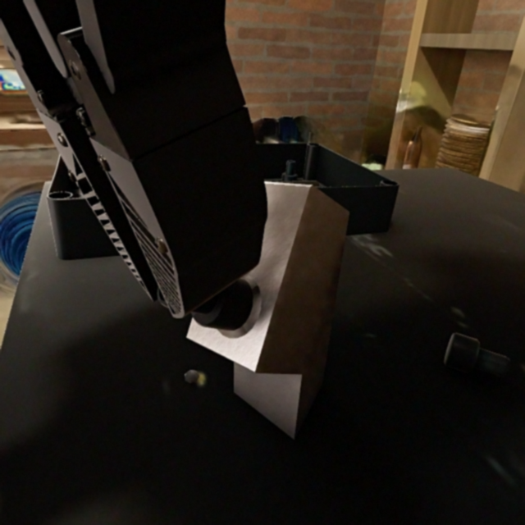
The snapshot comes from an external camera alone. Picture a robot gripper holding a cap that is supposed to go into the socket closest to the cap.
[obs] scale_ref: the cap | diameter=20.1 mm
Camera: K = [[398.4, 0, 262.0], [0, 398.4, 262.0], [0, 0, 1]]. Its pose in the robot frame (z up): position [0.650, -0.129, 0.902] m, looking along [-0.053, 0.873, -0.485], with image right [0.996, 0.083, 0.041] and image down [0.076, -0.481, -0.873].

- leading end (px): (235, 303)
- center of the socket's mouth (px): (235, 305)
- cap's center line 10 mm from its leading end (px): (215, 299)
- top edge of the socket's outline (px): (242, 273)
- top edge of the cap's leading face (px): (241, 277)
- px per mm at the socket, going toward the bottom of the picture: 2.6
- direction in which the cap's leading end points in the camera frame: [0.67, 0.23, 0.71]
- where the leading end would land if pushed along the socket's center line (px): (242, 305)
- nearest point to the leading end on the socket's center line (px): (228, 303)

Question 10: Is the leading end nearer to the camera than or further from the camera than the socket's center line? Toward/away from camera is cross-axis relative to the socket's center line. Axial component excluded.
nearer

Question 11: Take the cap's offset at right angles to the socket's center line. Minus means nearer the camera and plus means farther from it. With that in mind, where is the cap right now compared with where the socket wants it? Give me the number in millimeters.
-3.7 mm

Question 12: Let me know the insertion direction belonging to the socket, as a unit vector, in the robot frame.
[0.59, 0.60, -0.54]

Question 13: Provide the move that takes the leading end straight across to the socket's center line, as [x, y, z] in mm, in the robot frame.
[-3.0, 1.7, -1.4]

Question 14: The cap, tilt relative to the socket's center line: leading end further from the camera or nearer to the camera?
nearer
